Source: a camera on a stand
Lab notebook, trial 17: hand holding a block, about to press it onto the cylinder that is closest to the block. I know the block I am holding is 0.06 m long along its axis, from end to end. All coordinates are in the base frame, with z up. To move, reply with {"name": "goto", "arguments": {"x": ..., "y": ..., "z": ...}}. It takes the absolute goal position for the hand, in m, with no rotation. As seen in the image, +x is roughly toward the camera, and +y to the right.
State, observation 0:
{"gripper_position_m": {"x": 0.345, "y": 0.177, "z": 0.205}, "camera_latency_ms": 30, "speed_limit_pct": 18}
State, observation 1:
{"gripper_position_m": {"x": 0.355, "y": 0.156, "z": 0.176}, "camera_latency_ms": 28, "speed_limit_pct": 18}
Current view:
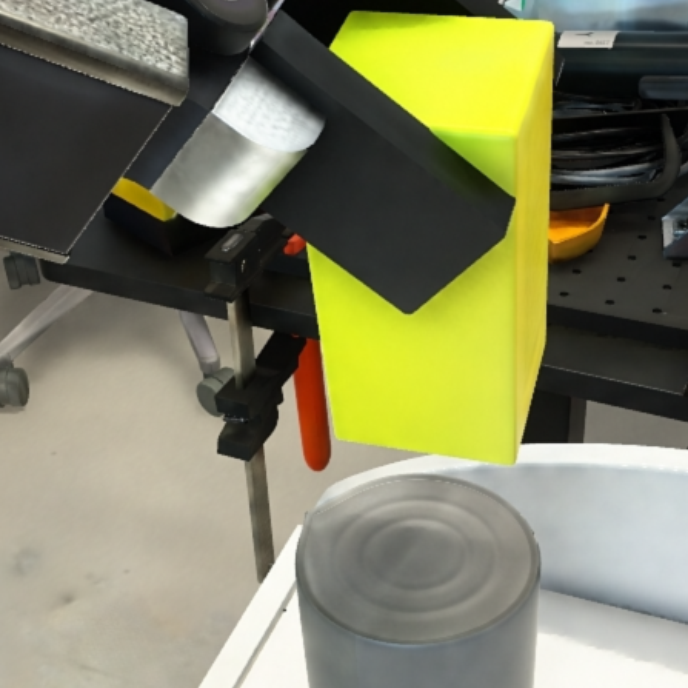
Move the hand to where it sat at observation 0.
{"name": "goto", "arguments": {"x": 0.345, "y": 0.177, "z": 0.205}}
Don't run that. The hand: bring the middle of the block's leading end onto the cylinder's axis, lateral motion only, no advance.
{"name": "goto", "arguments": {"x": 0.359, "y": 0.150, "z": 0.176}}
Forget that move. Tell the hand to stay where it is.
{"name": "goto", "arguments": {"x": 0.355, "y": 0.156, "z": 0.176}}
